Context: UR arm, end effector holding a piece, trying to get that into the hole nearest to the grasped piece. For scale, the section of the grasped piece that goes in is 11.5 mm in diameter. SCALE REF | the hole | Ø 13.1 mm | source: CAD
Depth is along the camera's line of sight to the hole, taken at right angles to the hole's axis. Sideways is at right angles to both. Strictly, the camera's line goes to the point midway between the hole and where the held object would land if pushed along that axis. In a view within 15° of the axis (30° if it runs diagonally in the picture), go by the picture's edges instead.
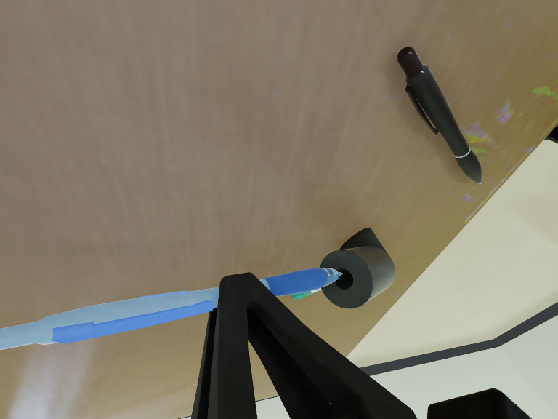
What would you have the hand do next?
Swing the piece's back end 5° down in the image and 15° towards the camera, pivoting on its leading end. Move the piece 3 mm down in the image and 5 mm away from the camera. Then push it straight in.
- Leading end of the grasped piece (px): (342, 273)
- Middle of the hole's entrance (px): (343, 279)
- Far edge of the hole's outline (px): (334, 282)
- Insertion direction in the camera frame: [0.62, 0.06, 0.78]
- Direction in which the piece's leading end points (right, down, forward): [0.81, 0.03, 0.59]
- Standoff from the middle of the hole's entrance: 9 mm
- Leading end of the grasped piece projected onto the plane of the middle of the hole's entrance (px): (348, 271)
